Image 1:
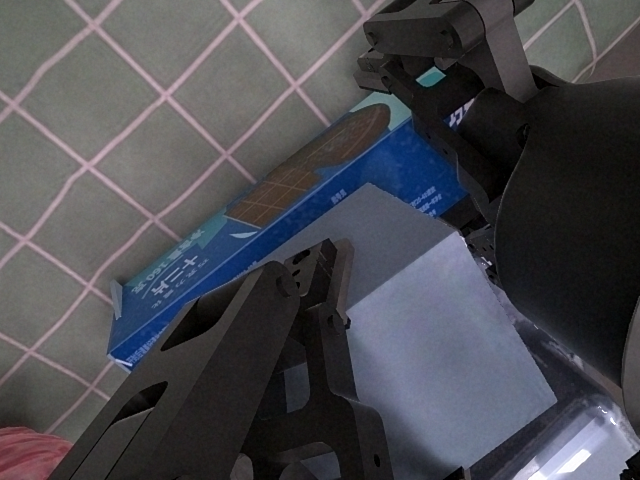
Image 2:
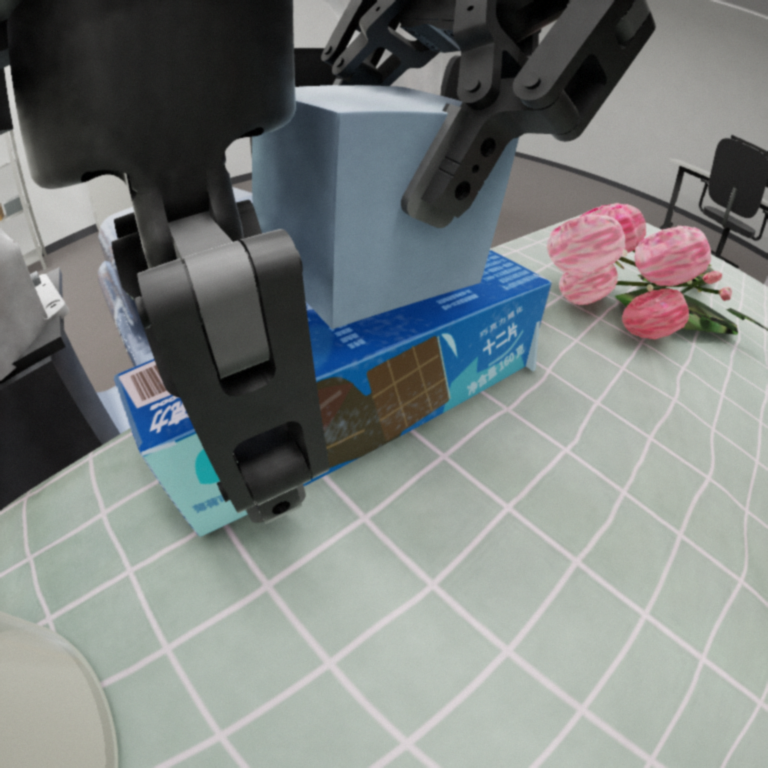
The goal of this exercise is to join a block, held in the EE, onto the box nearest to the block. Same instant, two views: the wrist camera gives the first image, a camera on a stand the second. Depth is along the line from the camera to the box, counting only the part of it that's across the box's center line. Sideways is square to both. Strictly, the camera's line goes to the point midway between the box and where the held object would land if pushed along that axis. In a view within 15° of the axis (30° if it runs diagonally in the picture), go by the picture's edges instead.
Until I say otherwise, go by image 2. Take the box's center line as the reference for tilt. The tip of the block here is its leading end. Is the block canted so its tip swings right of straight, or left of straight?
Left
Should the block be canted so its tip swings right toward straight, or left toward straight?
Right
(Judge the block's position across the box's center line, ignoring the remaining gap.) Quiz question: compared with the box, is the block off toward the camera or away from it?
Away from it
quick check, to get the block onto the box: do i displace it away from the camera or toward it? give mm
toward the camera, 18.7 mm
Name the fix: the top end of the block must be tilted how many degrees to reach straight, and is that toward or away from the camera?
6 degrees away from the camera
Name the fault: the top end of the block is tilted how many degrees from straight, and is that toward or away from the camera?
6 degrees toward the camera
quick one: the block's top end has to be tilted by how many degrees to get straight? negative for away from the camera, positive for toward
-6°
